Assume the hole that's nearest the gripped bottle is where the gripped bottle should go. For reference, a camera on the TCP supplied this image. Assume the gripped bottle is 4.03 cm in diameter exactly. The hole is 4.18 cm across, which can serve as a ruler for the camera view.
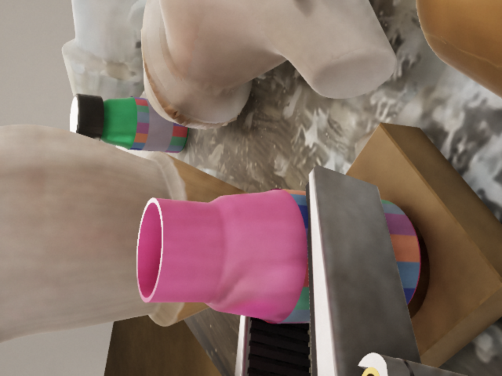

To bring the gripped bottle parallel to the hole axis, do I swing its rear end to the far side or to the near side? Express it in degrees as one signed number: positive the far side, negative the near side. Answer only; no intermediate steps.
-4
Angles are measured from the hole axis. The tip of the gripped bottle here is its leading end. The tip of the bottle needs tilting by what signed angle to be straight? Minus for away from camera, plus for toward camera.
-4°
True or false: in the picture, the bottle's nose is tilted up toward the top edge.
False
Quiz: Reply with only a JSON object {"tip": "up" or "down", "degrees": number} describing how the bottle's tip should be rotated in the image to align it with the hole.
{"tip": "up", "degrees": 4}
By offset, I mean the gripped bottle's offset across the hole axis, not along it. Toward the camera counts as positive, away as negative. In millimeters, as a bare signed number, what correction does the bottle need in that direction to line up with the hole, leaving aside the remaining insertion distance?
-3.7
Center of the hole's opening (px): [381, 264]
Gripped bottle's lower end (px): [380, 259]
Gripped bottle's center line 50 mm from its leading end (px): [246, 253]
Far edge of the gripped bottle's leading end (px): [345, 261]
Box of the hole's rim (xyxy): [342, 204, 429, 326]
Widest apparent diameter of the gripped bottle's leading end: 118 px
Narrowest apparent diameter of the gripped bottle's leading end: 78 px
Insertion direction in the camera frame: [0.87, 0.03, 0.49]
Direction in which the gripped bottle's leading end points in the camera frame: [0.90, 0.09, 0.42]
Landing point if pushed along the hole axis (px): [388, 258]
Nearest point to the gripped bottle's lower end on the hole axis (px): [372, 264]
